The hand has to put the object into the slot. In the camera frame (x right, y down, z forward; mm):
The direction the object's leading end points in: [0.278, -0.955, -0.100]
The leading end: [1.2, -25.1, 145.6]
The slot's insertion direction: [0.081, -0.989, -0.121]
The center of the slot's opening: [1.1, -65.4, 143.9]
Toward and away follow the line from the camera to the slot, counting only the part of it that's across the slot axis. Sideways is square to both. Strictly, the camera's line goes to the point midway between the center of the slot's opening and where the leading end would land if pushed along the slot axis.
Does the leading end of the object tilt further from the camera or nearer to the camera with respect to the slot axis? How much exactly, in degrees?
1 degree further

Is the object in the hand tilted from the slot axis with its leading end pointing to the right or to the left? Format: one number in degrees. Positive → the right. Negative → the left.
12

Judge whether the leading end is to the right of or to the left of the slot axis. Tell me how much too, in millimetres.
3.3 mm right

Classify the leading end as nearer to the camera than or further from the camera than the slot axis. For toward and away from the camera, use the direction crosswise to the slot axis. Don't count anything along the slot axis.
Nearer
